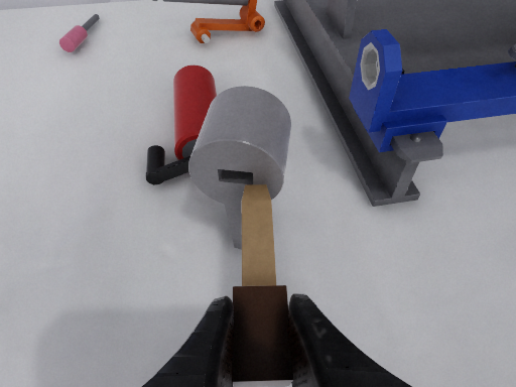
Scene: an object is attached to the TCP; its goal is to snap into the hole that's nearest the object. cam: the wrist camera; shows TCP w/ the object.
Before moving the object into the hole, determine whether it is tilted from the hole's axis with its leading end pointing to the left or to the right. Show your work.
Leading end at [255, 185]
50 mm back along its center line: [259, 305]
If it were straight, that would be at [233, 297]
The difference has a component of 27.9 px to the right
At about 2.99 px/mm, that's 27.9 / 2.99 = 9.3 mm
Its tail end leans asin(9.3 / 50) = 11° that way, so its leading end points to the left
Answer: left

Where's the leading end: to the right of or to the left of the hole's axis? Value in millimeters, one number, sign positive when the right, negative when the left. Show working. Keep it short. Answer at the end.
Leading end at [255, 185], hole at [235, 177]
Gap along the axis ≈ 1.3 mm
Pushed straight in, it lands at [256, 183]
Its miss has a component of 21.4 px to the right
Scale that way ≈ 2.4 px/mm
Offset = 21.4 / 2.4 = 8.9 mm
Answer: 8.9

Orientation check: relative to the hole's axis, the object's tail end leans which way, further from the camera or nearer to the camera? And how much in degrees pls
4 deg further
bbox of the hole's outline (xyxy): [217, 169, 253, 184]
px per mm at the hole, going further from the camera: 1.6
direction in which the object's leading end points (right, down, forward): [-0.03, -0.82, 0.57]
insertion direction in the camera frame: [0.14, -0.75, 0.64]
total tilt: 12 deg
